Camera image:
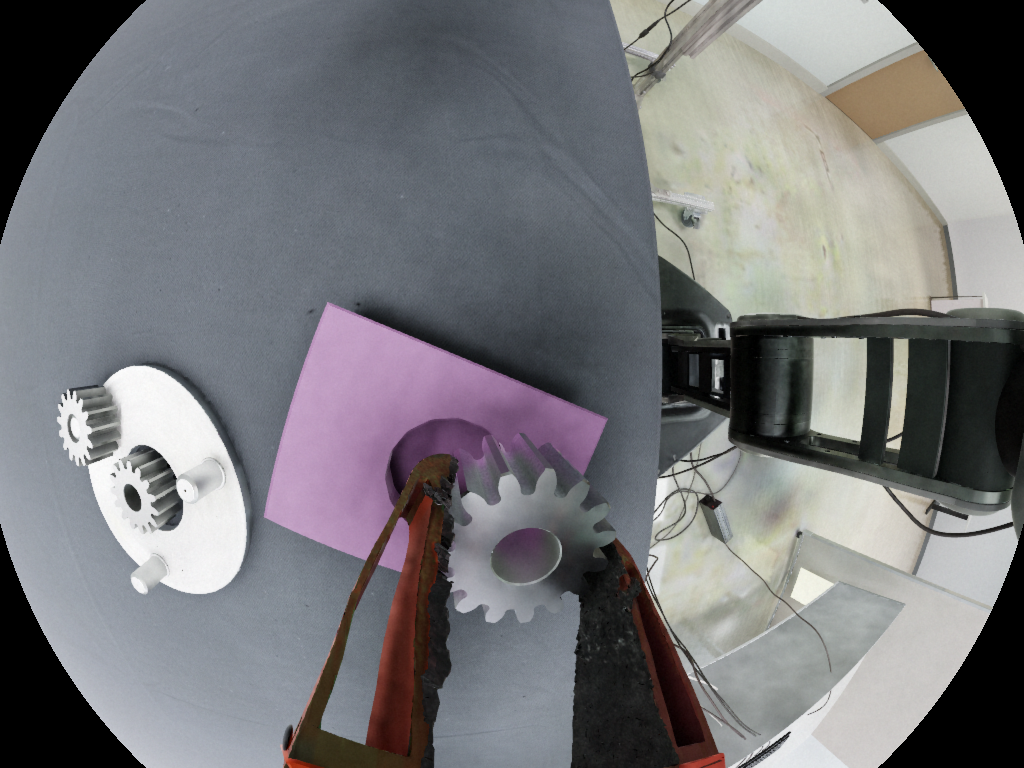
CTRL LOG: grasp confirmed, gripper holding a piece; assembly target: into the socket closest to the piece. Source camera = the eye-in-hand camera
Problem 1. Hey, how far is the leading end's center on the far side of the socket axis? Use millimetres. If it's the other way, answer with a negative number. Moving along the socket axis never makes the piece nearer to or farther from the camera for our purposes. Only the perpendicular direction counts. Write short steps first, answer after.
Leading end at [505, 505], socket at [449, 480]
Gap along the axis ≈ 35.9 mm
Pushed straight in, it lands at [487, 466]
Its miss has a component of 4.4 px nearer to the camera
Scale that way ≈ 2.57 px/mm
Offset = 4.4 / 2.57 = 1.7 mm
So: -1.7
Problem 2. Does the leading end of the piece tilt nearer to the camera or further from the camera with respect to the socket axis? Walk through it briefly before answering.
Leading end at [505, 505]
20 mm back along its center line: [521, 545]
If it were straight, that would be at [521, 539]
The difference has a component of 5.9 px further from the camera
At about 3.68 px/mm, that's 5.9 / 3.68 = 1.6 mm
Its tail end leans asin(1.6 / 20) = 5° that way, so its leading end points nearer to the camera
So: Nearer
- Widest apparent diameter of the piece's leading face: 152 px
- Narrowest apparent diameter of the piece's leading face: 131 px
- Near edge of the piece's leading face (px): [487, 434]
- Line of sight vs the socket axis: 20°
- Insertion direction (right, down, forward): [-0.20, -0.08, 0.98]
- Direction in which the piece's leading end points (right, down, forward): [-0.20, -0.16, 0.97]
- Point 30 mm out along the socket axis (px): [453, 515]
